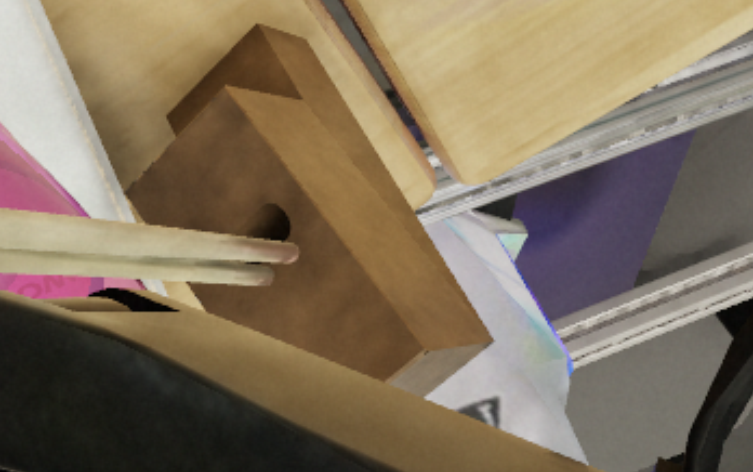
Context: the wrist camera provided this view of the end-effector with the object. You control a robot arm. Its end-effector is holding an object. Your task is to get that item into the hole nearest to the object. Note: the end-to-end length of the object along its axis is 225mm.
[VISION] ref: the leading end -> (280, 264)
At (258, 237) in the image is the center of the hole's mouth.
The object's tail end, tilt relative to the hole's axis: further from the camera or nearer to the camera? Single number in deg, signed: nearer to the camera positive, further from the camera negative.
-1.3
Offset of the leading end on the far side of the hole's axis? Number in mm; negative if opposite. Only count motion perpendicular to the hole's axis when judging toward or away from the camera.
-8.5
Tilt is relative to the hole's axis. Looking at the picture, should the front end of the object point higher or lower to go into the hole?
higher
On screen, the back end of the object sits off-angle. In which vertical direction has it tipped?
Up
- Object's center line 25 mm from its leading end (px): (207, 258)
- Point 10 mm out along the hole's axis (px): (232, 236)
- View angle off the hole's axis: 29.6 degrees
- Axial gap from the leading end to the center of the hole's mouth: 6.9 mm
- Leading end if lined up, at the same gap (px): (240, 237)
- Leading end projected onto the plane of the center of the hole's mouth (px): (297, 264)
